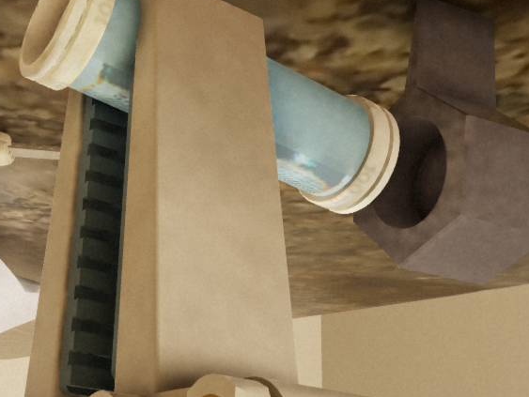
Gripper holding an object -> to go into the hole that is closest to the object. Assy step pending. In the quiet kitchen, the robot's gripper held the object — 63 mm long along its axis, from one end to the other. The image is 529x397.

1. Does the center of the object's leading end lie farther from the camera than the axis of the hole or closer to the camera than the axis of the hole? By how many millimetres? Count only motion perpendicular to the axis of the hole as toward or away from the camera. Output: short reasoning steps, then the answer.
Leading end at [357, 160], hole at [405, 172]
Gap along the axis ≈ 15.8 mm
Pushed straight in, it lands at [429, 178]
Its miss has a component of 25.3 px closer to the camera
Scale that way ≈ 3.55 px/mm
Offset = 25.3 / 3.55 = 7.1 mm
Answer: Closer, 7.1 mm
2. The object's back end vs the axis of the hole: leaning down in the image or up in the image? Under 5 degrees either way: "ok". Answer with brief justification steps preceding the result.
Leading end at [357, 160]
50 mm back along its center line: [111, 43]
If it were straight, that would be at [88, 91]
The difference has a component of 51.2 px up in the image
At about 6.5 px/mm, that's 51.2 / 6.5 = 7.9 mm
Its back end leans asin(7.9 / 50) = 9° that way, so its leading end points down in the image
Answer: Up
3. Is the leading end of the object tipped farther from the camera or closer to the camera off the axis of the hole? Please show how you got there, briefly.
If it were straight, the object would be seen about 56° from end-on
It's seen about 52° from end-on
Its back end leans 56 - 52 = 4° closer to the camera, so its leading end points farther from the camera
Answer: Farther
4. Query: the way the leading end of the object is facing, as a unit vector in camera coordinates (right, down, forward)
[0.84, 0.39, 0.37]
